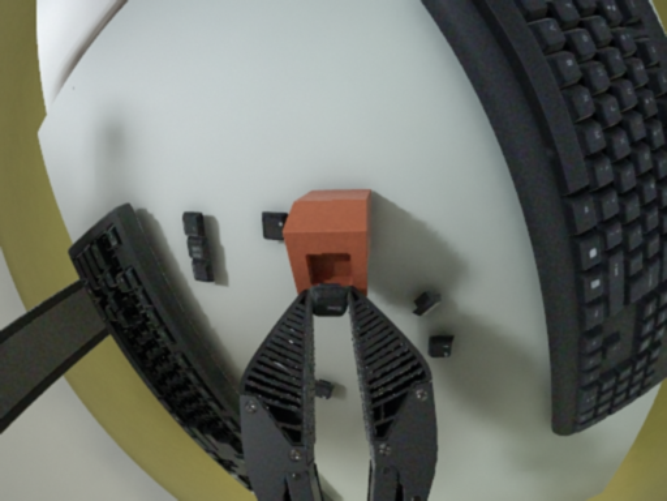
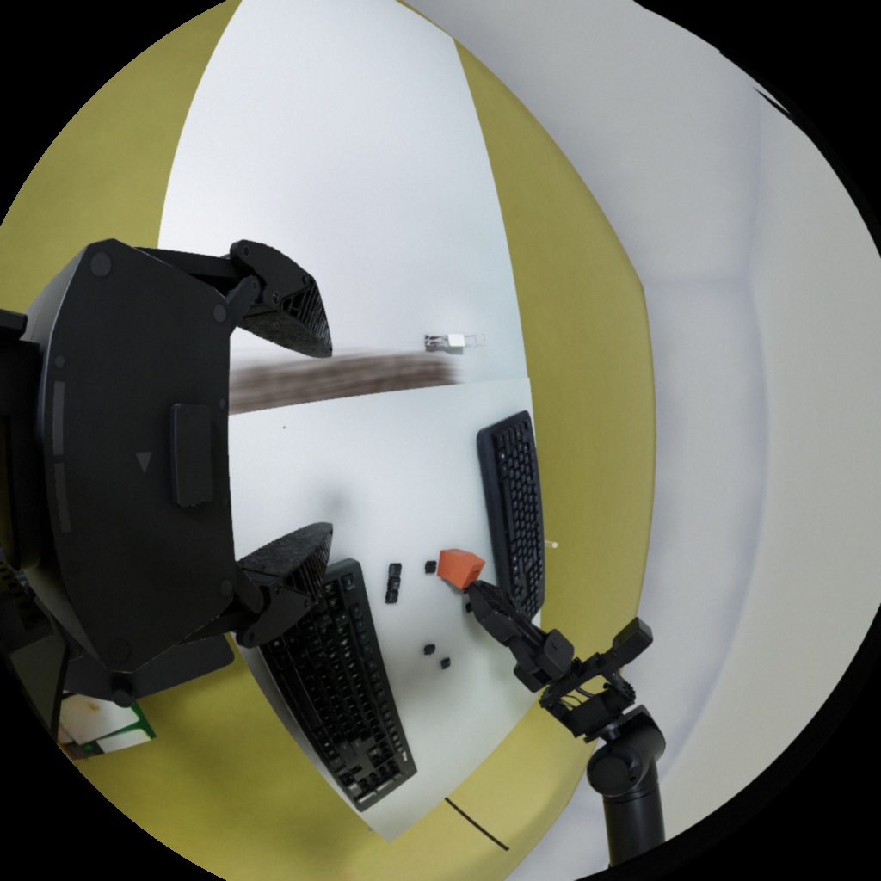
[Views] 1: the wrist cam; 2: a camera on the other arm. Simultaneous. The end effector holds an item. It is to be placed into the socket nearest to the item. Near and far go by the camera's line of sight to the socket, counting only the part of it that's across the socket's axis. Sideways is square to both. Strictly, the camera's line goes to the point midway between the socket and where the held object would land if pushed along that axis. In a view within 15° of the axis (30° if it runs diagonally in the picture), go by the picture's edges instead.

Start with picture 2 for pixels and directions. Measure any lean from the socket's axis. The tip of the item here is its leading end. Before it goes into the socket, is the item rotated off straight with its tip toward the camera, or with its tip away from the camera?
It's rotated with its tip toward the camera.

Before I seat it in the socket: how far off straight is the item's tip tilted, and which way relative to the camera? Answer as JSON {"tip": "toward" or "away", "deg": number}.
{"tip": "toward", "deg": 8}

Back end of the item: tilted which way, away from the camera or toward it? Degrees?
Away from the camera, 8°

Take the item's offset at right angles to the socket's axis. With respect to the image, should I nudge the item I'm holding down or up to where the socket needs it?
up

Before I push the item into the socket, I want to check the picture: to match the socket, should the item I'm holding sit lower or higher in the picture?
higher
